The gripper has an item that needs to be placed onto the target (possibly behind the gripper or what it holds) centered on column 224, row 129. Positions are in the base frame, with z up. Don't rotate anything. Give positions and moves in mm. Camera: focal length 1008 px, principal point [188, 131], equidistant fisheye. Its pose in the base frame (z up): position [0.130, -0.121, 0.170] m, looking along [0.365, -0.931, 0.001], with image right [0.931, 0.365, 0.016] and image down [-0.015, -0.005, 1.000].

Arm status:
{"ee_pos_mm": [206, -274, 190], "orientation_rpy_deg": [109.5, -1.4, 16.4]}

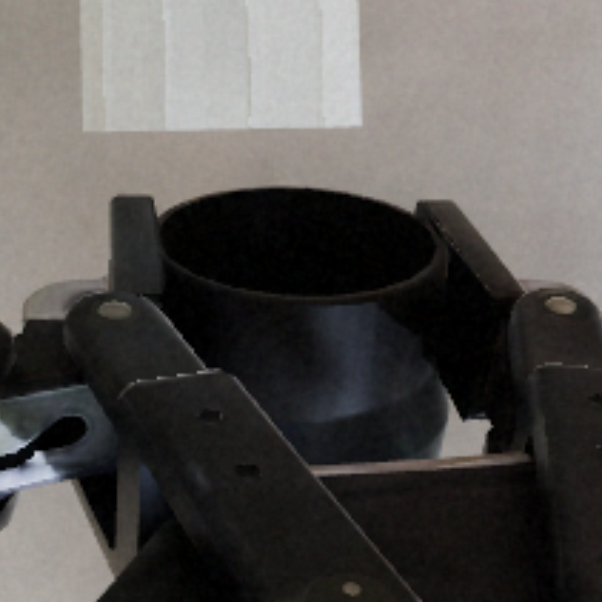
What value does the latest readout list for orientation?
[109.5, -1.4, 16.4]
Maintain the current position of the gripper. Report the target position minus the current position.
[0, 0, 0]
